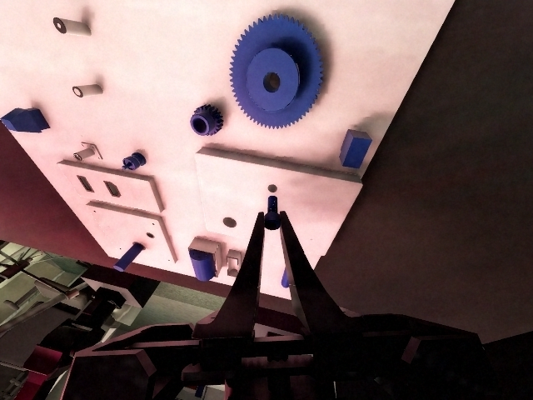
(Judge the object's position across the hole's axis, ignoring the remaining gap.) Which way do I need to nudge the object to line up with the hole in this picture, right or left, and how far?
Left, 2 mm

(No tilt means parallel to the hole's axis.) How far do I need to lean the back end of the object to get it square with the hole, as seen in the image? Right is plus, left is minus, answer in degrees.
-9.5°

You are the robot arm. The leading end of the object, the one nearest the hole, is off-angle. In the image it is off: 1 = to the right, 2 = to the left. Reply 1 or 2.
2

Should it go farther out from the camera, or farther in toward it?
Farther out from the camera, 3 mm.

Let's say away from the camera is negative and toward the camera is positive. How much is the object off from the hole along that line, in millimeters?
+3 mm

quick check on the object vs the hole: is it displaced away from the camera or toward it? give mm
toward the camera, 3 mm

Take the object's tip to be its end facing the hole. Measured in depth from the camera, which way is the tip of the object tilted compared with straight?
Toward the camera

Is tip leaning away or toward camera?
toward
